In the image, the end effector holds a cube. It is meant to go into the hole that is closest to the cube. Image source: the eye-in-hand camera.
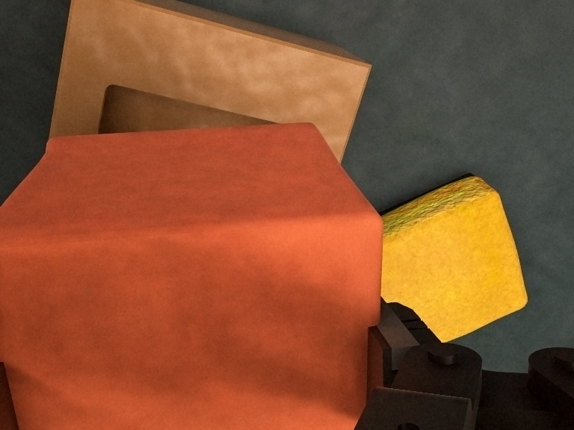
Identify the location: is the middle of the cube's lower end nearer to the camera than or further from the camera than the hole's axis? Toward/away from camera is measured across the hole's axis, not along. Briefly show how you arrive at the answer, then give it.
Leading end at (194, 247), hole at (188, 202)
Gap along the axis ≈ 59.5 mm
Pushed straight in, it lands at (184, 178)
Its miss has a component of 24.2 px nearer to the camera
Scale that way ≈ 2.55 px/mm
Offset = 24.2 / 2.55 = 9.5 mm
So: Nearer
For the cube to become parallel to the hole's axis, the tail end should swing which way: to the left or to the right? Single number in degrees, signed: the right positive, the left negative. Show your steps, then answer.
Leading end at (194, 247)
50 mm back along its center line: (195, 344)
If it were straight, that would be at (209, 346)
The difference has a component of 12.8 px to the left
At about 4.73 px/mm, that's 12.8 / 4.73 = 2.7 mm
Its tail end leans asin(2.7 / 50) = 3° that way, so its leading end points to the right
So: 3
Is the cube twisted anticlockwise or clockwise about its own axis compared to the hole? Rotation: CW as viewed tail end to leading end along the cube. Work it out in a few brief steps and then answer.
Across its leading end, its midline runs from (68, 257) to (315, 238)
Matched to the hole, that would run from (68, 222) to (310, 270)
So it's rolled about 17° anticlockwise
So: Anticlockwise
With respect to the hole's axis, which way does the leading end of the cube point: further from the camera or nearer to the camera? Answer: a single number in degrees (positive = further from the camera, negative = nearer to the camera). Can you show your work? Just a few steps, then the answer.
Leading end at (194, 247)
50 mm back along its center line: (195, 344)
If it were straight, that would be at (209, 346)
The difference has a component of 3.4 px nearer to the camera
At about 3.94 px/mm, that's 3.4 / 3.94 = 0.9 mm
Its tail end leans asin(0.9 / 50) = 1° that way, so its leading end points further from the camera
So: 1
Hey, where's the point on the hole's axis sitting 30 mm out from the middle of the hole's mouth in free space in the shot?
(193, 235)
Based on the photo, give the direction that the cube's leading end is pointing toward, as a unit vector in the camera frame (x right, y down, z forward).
[-0.13, -0.37, 0.92]
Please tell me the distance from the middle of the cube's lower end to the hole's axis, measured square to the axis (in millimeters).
9.5
